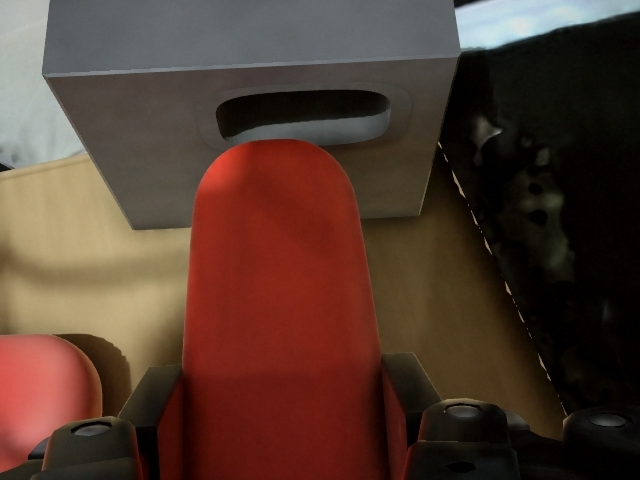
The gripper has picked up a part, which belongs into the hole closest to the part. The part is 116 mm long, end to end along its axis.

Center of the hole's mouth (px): [304, 120]
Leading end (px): [273, 148]
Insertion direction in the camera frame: [-0.05, -0.92, 0.39]
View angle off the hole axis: 57.8°
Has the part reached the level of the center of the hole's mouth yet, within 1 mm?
No
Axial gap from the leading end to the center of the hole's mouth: 7.0 mm
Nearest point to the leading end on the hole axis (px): [305, 147]
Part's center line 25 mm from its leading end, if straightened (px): [276, 255]
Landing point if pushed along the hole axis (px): [272, 121]
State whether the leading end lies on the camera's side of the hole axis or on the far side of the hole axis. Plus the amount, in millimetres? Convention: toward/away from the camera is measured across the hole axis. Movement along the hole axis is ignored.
Camera's side, 0.2 mm
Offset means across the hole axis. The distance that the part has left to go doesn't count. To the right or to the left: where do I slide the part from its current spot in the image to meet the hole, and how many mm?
To the right, 7.0 mm
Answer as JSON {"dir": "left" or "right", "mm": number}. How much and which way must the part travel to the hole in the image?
{"dir": "right", "mm": 7.0}
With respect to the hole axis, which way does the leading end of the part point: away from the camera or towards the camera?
Towards
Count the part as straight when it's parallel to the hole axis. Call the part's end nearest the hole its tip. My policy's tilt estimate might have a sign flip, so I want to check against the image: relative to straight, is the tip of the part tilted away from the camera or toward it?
The tip is tilted toward the camera.
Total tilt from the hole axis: 5.4°
